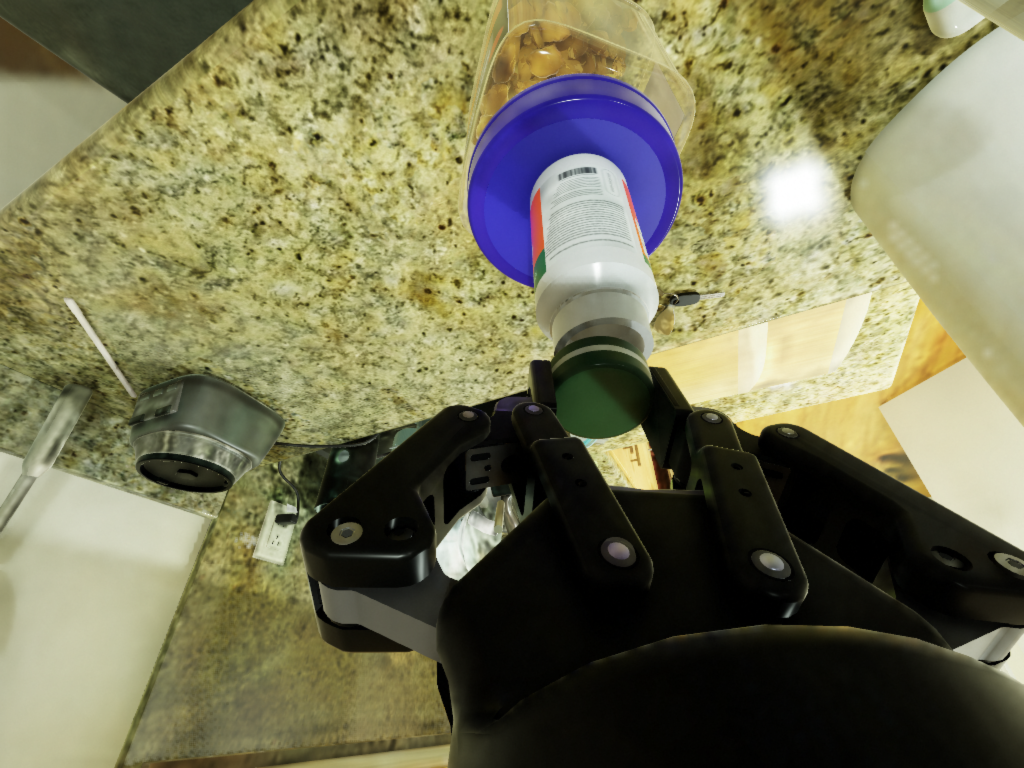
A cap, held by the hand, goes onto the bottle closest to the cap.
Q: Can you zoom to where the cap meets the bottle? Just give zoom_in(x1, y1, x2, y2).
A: zoom_in(460, 250, 670, 460)
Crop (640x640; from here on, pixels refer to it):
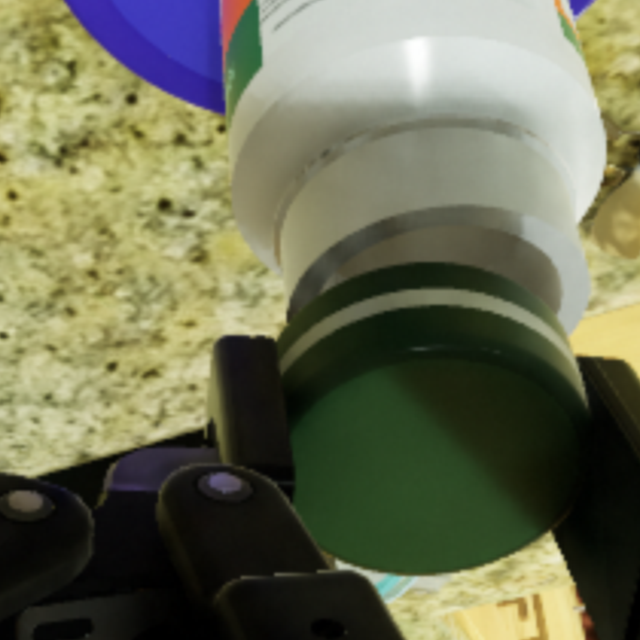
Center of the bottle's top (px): (436, 311)
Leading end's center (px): (416, 388)
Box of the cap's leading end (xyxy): [261, 261, 574, 497]
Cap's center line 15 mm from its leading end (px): (428, 472)
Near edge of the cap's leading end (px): (395, 264)
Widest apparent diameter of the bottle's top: 308 px
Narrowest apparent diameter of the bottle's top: 189 px
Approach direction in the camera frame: [-0.01, -0.81, 0.59]
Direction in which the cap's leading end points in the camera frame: [0.05, -0.66, 0.75]
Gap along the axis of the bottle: 9.3 mm
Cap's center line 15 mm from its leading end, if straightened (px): (431, 490)
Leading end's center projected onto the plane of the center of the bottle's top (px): (407, 330)
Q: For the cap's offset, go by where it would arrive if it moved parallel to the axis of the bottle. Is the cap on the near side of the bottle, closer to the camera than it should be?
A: No
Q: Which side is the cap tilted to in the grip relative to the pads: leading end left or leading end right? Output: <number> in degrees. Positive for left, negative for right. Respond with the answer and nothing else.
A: 0
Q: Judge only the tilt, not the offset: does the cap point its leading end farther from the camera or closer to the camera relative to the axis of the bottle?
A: Farther
